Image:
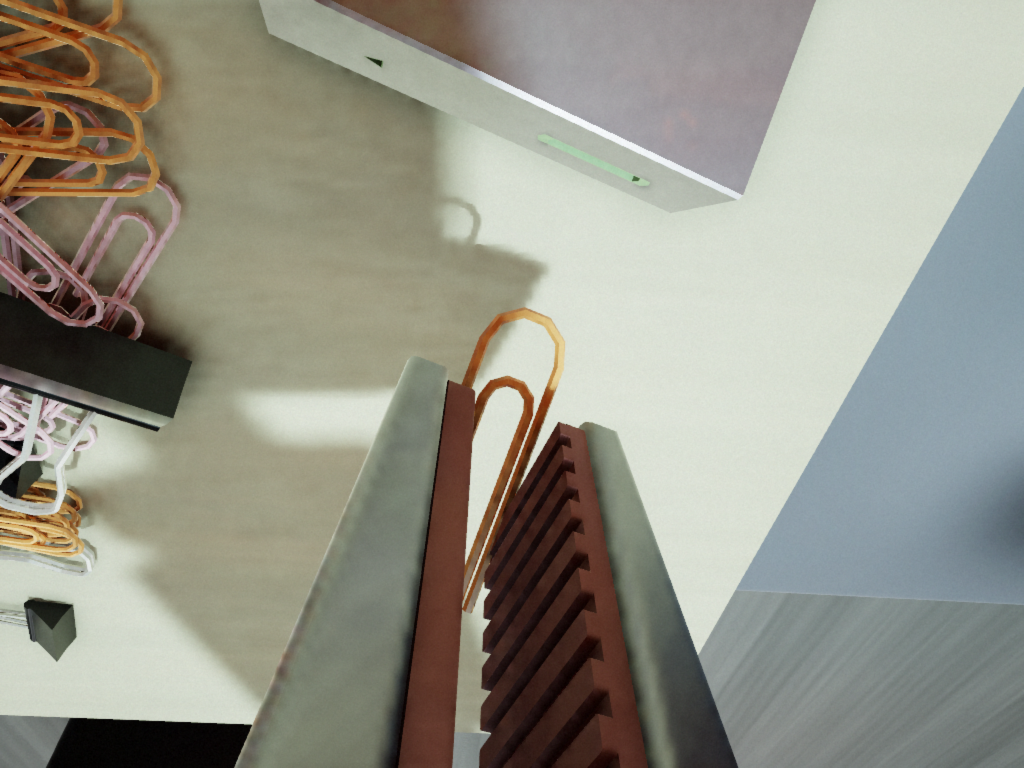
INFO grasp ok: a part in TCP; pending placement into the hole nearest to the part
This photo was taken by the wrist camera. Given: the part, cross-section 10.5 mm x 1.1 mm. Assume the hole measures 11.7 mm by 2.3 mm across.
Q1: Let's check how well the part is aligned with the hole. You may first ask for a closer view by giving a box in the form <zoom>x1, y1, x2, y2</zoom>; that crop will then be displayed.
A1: <zoom>310, 80, 830, 600</zoom>
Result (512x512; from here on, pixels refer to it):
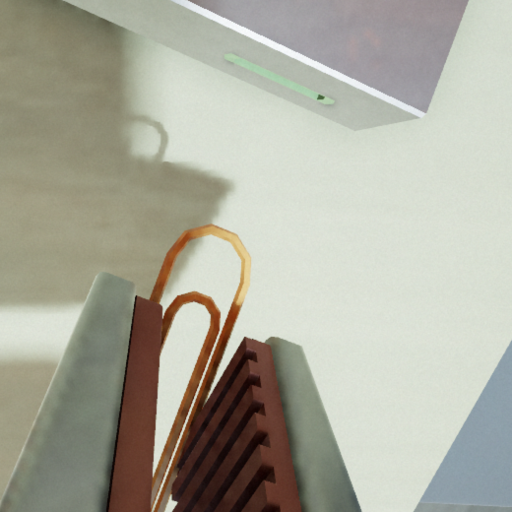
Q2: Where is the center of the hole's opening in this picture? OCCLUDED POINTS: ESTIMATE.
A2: (280, 79)
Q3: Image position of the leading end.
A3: (224, 228)
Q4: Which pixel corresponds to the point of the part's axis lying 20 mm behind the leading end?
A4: (162, 392)
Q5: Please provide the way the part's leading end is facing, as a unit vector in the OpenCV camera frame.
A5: [0.35, -0.94, 0.01]
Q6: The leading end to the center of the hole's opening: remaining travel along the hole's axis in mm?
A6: 18.3 mm
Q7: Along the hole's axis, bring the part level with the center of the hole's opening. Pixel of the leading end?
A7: (279, 75)
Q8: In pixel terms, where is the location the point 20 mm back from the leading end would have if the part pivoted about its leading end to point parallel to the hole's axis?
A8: (166, 391)
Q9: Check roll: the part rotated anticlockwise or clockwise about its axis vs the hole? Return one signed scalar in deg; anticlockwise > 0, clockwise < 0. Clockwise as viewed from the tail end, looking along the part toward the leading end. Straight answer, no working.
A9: 4
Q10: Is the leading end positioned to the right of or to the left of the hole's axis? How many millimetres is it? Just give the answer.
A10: left, 0.3 mm
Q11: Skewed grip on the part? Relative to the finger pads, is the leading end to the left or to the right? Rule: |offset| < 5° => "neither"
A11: neither
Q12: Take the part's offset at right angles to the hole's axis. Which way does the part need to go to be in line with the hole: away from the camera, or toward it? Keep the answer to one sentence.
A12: It needs to go away from the camera.
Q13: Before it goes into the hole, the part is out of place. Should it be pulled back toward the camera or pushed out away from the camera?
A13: Pushed out
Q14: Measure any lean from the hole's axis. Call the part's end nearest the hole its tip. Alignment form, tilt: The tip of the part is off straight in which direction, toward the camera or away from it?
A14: The tip is off straight by 4° away from the camera.
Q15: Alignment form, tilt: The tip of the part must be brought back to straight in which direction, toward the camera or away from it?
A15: The tip must be brought back 4° toward the camera.
